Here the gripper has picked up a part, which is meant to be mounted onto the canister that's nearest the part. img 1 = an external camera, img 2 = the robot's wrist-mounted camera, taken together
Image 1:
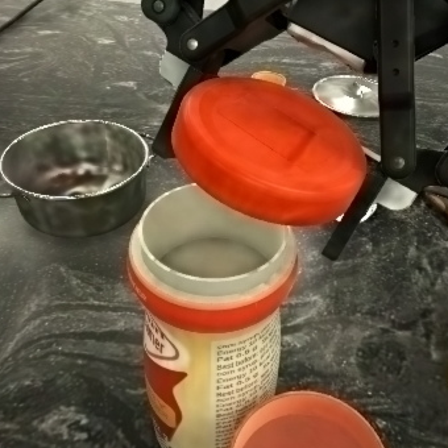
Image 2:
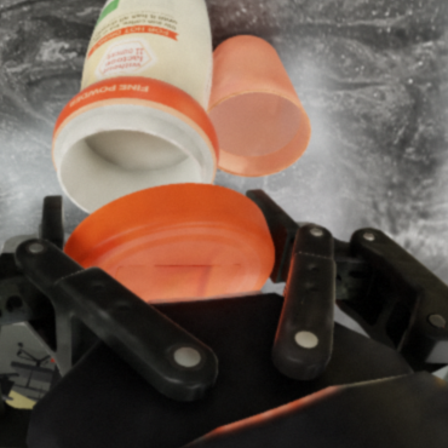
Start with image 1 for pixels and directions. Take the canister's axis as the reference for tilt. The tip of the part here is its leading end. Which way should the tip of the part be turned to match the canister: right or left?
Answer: Right
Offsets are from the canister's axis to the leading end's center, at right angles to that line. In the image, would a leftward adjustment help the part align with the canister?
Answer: Yes
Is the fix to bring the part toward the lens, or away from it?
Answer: Away from the lens, 1.5 mm.
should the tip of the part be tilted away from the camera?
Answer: no
